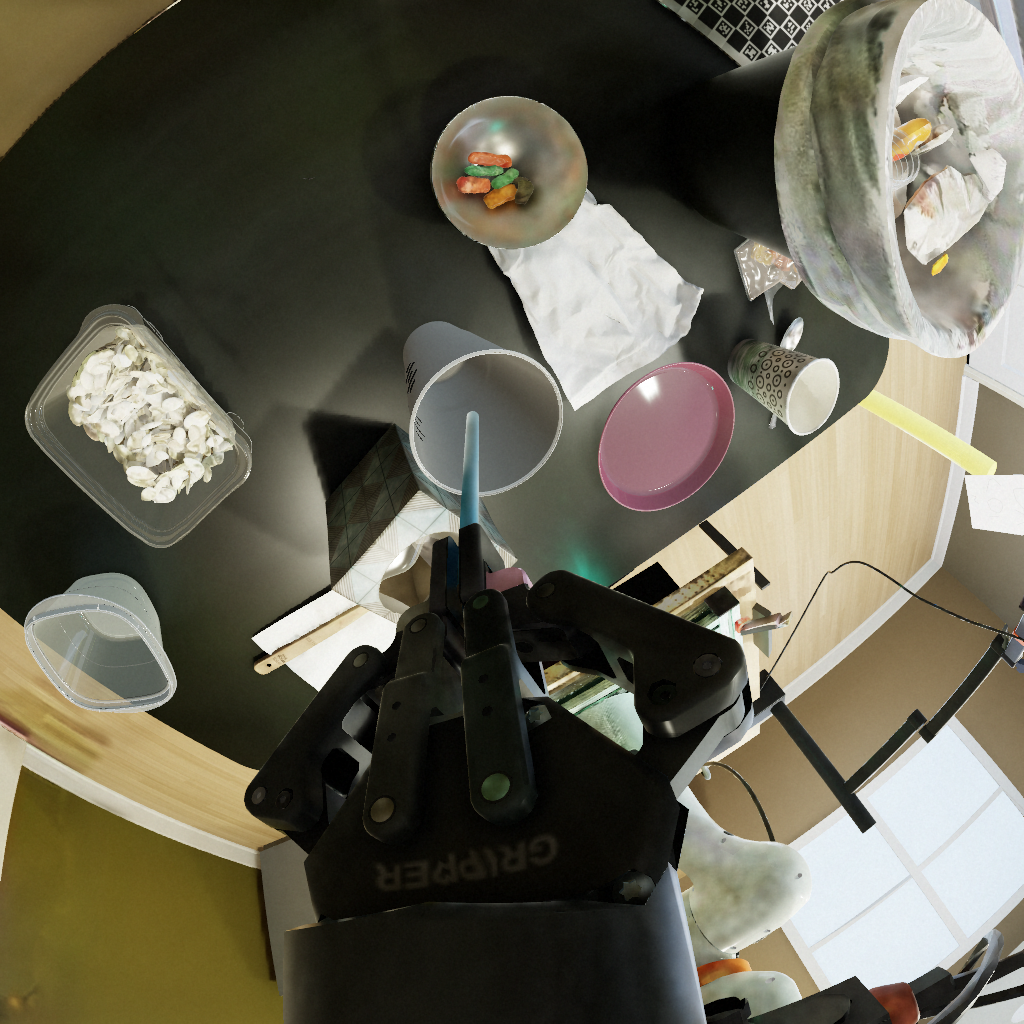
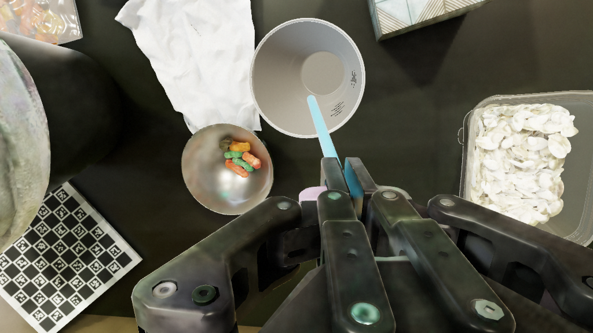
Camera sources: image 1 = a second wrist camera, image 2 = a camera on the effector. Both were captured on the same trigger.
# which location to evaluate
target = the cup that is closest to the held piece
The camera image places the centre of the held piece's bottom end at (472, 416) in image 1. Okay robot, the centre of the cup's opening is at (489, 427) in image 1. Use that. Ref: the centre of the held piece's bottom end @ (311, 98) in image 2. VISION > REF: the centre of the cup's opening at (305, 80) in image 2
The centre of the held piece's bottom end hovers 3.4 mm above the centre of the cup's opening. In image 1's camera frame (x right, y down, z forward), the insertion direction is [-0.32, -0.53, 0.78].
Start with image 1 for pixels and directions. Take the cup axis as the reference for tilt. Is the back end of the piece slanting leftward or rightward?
It slants leftward.
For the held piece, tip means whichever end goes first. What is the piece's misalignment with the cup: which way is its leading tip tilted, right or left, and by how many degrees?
Right, 15.6 degrees
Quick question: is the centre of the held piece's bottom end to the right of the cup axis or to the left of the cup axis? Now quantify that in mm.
11.1 mm left
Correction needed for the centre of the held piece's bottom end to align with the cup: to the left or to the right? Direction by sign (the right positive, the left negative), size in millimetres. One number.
11.1
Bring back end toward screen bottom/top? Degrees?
Toward screen bottom, 4.3°
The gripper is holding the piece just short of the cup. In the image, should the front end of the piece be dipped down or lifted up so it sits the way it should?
up
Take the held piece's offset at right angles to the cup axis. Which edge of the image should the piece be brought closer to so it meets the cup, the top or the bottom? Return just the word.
bottom
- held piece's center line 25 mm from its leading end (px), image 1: (472, 431)
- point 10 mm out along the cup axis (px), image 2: (303, 81)
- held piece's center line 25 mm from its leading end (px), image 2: (314, 107)
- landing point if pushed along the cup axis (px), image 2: (311, 98)
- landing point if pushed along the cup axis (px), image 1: (471, 414)
